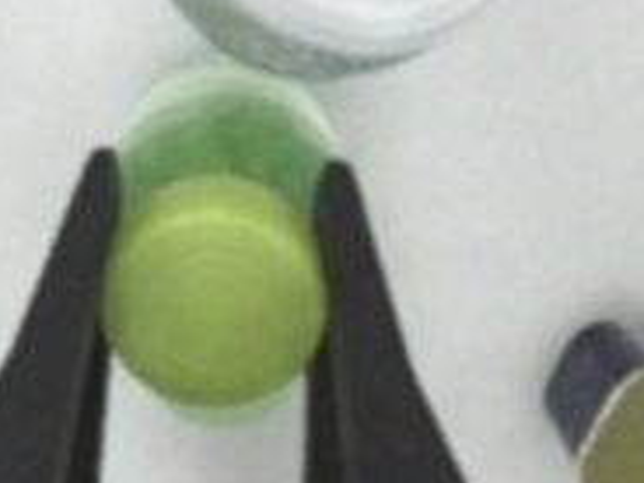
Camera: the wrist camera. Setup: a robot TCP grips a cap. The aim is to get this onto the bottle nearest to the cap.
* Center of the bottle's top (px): [222, 359]
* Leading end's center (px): [214, 278]
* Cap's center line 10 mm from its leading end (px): [212, 308]
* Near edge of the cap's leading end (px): [214, 174]
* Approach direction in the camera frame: [0.01, -0.33, 0.94]
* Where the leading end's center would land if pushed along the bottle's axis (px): [214, 260]
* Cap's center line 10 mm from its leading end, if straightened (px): [213, 307]
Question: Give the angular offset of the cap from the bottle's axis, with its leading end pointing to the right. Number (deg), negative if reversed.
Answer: +1
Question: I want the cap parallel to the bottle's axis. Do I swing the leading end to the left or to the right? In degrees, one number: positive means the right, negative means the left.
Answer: -1
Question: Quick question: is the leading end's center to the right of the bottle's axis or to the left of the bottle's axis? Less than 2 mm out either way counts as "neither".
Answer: neither
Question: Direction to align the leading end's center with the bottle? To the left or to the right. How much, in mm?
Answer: Right, 1 mm
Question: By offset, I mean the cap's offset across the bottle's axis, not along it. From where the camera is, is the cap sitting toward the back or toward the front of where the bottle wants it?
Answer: front
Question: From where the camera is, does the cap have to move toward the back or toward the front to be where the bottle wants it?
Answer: back
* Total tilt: 1°
